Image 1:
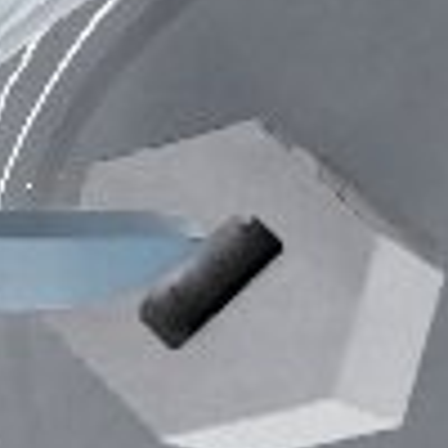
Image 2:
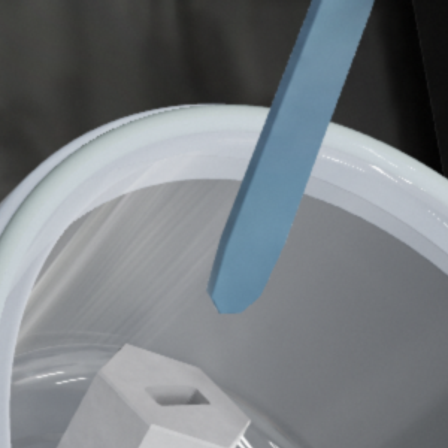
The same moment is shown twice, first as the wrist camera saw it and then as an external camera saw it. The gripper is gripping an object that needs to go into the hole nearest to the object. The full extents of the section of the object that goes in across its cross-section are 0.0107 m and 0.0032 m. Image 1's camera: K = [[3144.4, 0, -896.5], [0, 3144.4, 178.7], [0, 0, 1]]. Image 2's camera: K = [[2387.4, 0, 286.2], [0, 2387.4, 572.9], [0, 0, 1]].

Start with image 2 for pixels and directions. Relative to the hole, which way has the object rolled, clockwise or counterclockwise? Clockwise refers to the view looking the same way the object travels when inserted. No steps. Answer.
clockwise

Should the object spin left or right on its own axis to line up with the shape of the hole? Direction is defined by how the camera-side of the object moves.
right

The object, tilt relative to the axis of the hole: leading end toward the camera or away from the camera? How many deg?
away, 7°

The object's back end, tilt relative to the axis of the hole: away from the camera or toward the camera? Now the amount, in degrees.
toward, 7°

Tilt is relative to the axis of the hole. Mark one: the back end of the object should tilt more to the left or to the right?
right
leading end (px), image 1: x=165, y=257
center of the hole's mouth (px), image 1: x=208, y=278
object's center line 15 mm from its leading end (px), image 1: x=84, y=254
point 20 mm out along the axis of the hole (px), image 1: x=152, y=253
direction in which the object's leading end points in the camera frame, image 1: [0.66, 0.03, 0.75]
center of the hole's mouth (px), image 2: x=176, y=395
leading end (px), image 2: x=226, y=310
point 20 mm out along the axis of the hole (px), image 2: x=232, y=295
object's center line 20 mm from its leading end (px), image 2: x=264, y=202
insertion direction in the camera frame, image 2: [-0.47, 0.76, 0.46]
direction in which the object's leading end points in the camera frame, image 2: [-0.30, 0.76, 0.57]
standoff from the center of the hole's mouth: 17 mm
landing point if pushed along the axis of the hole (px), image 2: x=178, y=396
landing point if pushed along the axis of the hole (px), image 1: x=212, y=279
